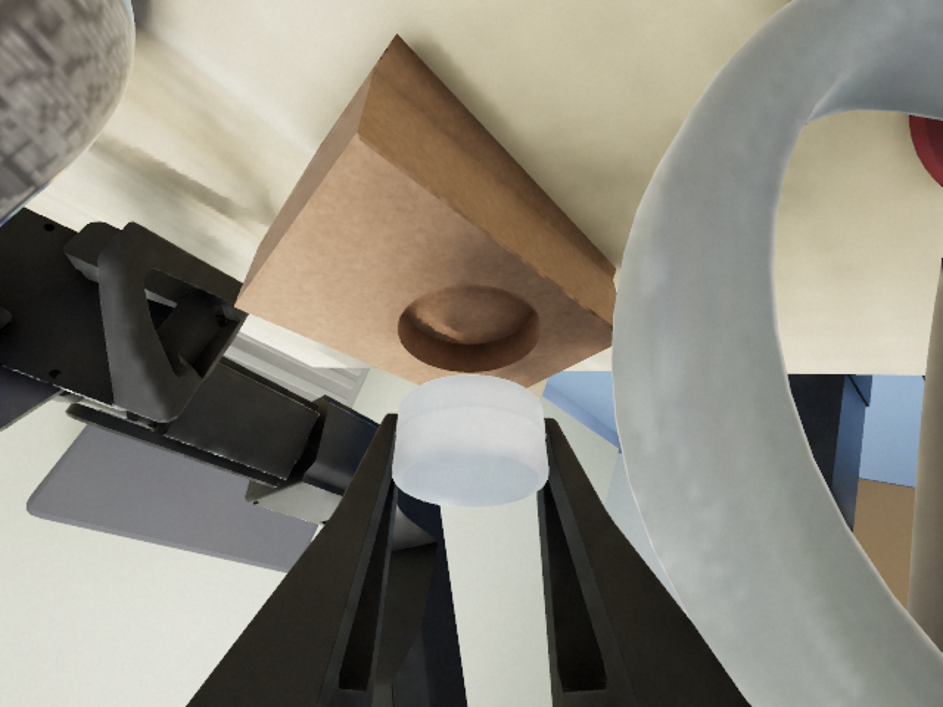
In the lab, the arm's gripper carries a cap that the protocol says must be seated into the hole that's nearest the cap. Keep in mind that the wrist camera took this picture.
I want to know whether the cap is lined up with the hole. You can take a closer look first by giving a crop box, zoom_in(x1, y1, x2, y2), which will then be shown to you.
zoom_in(320, 200, 600, 480)
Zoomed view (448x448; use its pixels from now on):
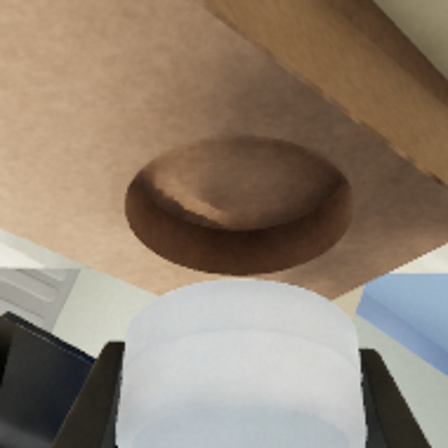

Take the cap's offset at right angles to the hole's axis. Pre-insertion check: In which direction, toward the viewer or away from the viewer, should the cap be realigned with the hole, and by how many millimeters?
Toward the viewer, 8.2 mm

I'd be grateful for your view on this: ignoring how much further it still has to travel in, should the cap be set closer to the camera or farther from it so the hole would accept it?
closer

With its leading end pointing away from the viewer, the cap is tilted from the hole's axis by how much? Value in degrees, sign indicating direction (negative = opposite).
4

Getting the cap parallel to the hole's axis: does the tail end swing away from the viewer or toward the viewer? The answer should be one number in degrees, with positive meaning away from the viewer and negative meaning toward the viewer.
4

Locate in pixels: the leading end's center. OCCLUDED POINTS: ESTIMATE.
(241, 343)

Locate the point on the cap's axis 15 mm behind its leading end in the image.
(240, 422)

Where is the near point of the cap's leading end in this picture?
(241, 276)

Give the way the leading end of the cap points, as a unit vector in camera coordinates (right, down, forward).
[0.00, -0.78, 0.62]

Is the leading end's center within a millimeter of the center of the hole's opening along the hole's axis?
no

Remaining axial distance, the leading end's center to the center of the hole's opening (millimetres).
22.7 mm

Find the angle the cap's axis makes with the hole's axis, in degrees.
4 degrees
